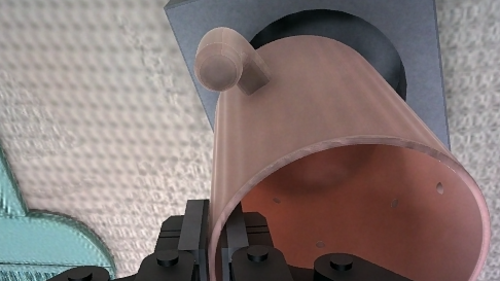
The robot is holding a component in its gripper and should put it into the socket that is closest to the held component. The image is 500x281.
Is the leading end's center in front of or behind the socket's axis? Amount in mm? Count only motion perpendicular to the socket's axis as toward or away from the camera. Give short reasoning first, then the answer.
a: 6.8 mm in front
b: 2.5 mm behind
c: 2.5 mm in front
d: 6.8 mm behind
Leading end at (299, 118), socket at (317, 96)
Gap along the axis ≈ 8.9 mm
Pushed straight in, it lands at (300, 109)
Its miss has a component of 13.7 px away from the viewer
Scale that way ≈ 2.01 px/mm
Offset = 13.7 / 2.01 = 6.8 mm
Answer: d
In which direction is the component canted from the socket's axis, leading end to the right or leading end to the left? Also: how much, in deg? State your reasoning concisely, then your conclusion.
Leading end at (299, 118)
50 mm back along its center line: (319, 177)
If it were straight, that would be at (292, 185)
The difference has a component of 26.5 px to the right
At about 2.79 px/mm, that's 26.5 / 2.79 = 9.5 mm
Its back end leans asin(9.5 / 50) = 11° that way, so its leading end points to the left
Answer: 11° left
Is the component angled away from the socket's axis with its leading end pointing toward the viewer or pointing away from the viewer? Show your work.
Leading end at (299, 118)
50 mm back along its center line: (319, 177)
If it were straight, that would be at (292, 185)
The difference has a component of 8.7 px toward the viewer
At about 2.26 px/mm, that's 8.7 / 2.26 = 3.8 mm
Its back end leans asin(3.8 / 50) = 4° that way, so its leading end points away from the viewer
Answer: Away
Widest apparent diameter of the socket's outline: 175 px
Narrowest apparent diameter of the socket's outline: 158 px
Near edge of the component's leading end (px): (304, 34)
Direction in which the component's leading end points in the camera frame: [-0.06, -0.53, 0.85]
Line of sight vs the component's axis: 26°
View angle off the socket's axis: 26°
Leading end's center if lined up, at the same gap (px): (316, 106)
